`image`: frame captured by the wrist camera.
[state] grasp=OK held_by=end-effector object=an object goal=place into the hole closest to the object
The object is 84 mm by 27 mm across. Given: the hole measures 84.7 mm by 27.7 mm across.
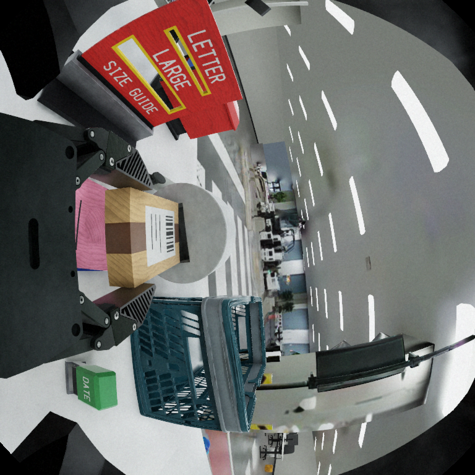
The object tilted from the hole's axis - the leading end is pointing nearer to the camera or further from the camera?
Further
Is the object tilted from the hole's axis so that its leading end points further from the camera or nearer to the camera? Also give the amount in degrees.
10 deg further
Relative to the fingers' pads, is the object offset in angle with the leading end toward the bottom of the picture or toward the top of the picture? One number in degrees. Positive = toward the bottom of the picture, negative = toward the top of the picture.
-2
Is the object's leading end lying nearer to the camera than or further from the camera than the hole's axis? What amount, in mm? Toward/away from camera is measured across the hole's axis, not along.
9.7 mm further
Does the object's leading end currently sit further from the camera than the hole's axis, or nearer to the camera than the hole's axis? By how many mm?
9.7 mm further
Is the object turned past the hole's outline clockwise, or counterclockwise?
clockwise
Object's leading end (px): [169, 233]
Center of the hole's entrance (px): [177, 233]
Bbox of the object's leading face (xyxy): [160, 203, 179, 262]
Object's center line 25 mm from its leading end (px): [163, 233]
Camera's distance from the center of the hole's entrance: 31.1 cm
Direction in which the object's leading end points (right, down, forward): [0.03, -0.05, 1.00]
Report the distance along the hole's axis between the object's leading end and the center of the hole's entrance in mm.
Hard to tell at this size: roughly 0 to 31 mm. A closer look would help.
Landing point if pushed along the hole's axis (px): [171, 232]
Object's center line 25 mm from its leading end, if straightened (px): [160, 233]
